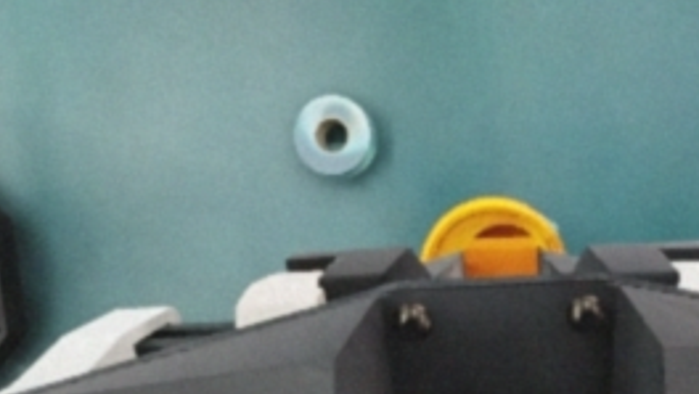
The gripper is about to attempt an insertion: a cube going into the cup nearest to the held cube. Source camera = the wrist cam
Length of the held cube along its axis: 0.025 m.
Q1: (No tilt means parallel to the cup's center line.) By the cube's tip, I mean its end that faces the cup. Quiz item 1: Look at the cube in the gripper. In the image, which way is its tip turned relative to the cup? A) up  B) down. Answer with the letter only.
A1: A

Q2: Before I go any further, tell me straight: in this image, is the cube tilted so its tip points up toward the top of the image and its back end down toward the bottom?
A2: Yes

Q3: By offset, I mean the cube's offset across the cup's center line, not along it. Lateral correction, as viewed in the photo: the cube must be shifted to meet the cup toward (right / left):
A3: Left

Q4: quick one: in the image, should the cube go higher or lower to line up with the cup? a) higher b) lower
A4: b

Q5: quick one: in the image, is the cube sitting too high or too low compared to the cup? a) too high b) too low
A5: a

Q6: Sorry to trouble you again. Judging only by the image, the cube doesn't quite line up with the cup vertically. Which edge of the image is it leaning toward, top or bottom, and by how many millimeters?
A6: Top, 2.1 mm
